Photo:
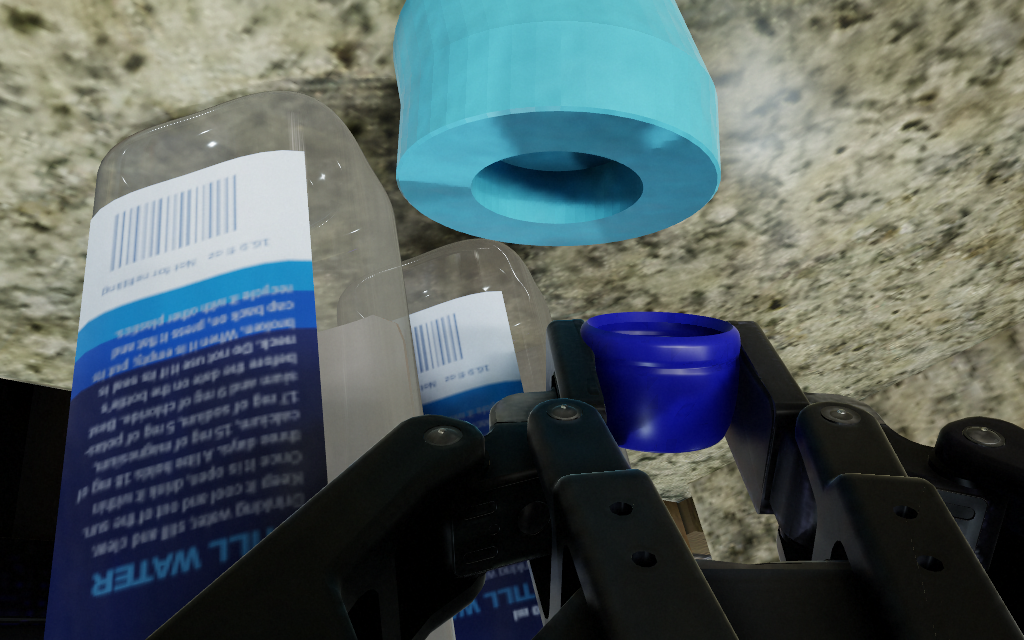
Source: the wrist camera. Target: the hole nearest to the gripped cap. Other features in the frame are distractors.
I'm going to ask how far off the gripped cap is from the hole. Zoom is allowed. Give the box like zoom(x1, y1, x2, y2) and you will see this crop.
zoom(454, 0, 1024, 570)
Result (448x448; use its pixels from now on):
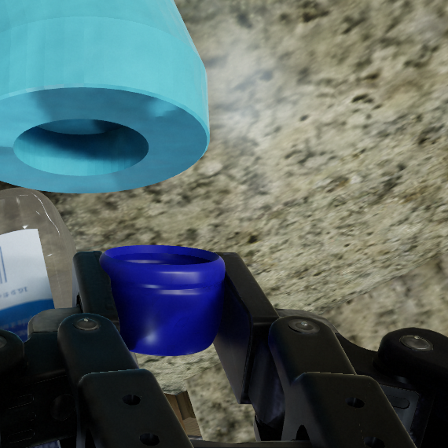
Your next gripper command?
Swing the gripped cap's back end 25° to the near side, pivoting on its leading end. Move the gripped cap 21 mm left and 6 mm to the far side. Then slide it straight in.
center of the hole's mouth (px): [80, 150]
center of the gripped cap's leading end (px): [161, 253]
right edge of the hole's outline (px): [148, 148]
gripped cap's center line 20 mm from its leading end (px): [158, 332]
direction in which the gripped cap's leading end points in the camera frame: [0.01, -0.99, -0.17]
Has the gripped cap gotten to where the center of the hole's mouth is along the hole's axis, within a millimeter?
no
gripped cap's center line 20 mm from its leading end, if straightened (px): [163, 334]
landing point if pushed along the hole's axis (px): [158, 139]
